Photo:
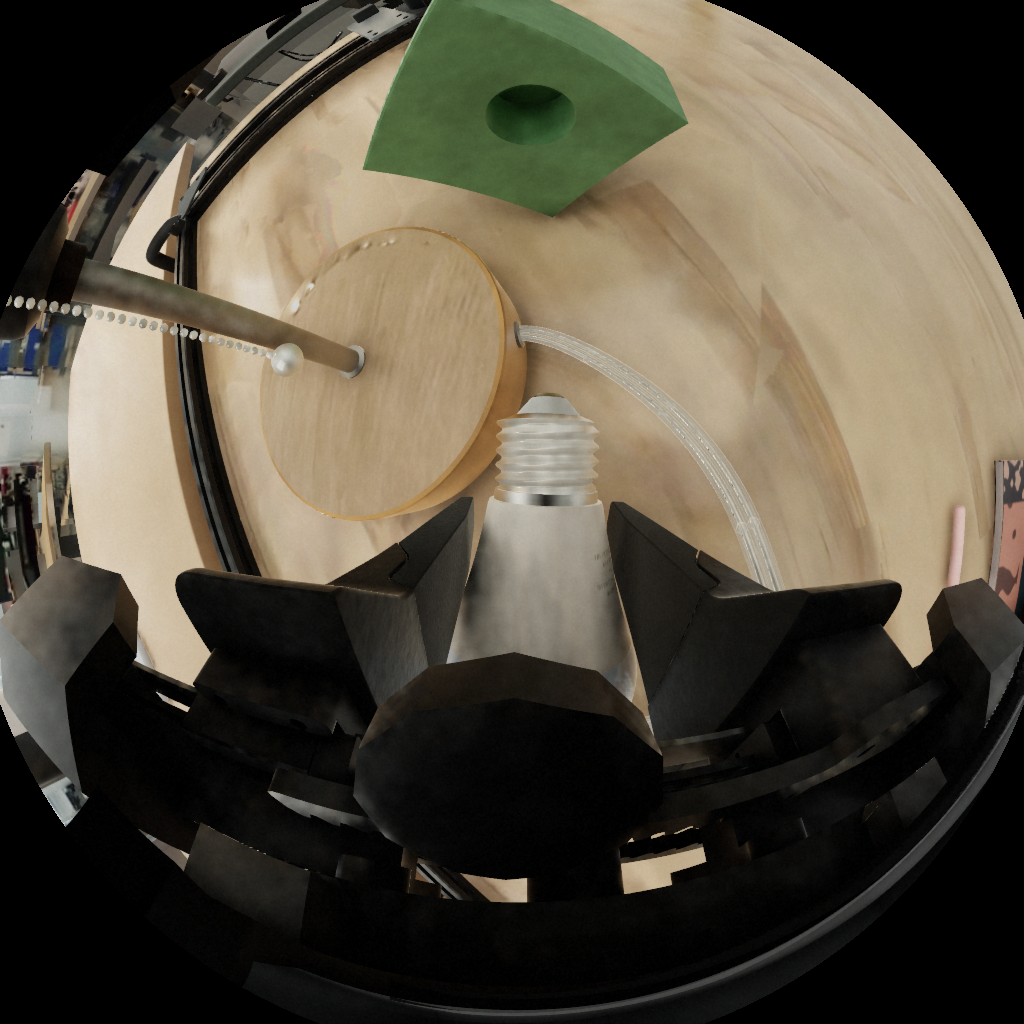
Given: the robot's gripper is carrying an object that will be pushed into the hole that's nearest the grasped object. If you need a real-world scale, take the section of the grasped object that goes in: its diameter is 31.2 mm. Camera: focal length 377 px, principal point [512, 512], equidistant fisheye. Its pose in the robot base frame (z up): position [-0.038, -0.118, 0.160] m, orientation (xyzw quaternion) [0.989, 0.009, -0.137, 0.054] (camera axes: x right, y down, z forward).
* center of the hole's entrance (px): [530, 116]
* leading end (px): [549, 393]
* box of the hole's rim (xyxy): [485, 84, 576, 145]
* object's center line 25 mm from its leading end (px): [546, 489]
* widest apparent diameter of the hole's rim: 91 px
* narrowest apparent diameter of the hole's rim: 61 px
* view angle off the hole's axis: 36 deg
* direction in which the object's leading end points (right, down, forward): [0.03, -0.99, -0.16]
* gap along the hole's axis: 0.108 m
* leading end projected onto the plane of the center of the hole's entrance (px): [540, 121]
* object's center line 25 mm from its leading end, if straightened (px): [548, 490]

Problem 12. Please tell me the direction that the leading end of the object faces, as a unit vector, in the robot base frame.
[0.04, 1.00, 0.05]

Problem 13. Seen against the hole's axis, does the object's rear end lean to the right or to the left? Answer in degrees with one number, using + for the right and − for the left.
-1

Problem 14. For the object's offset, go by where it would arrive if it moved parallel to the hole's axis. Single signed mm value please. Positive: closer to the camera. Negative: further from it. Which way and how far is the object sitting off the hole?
-3

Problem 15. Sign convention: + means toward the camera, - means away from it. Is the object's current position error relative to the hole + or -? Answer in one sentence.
The error is -.

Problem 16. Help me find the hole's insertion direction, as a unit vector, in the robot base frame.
[0.00, 1.00, 0.00]

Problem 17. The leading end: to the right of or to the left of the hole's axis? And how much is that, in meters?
0.003 m right

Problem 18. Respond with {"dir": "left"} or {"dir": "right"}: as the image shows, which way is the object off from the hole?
{"dir": "right"}

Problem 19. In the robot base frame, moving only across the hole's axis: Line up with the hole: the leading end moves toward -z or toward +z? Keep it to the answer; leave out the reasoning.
+z

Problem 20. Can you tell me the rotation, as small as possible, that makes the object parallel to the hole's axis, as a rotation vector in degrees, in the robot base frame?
[-3, 0, 2]

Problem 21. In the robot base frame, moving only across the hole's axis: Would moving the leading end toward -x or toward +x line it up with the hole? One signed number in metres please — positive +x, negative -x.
-0.003

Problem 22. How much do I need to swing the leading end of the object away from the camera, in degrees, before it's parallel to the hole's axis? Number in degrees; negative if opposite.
3
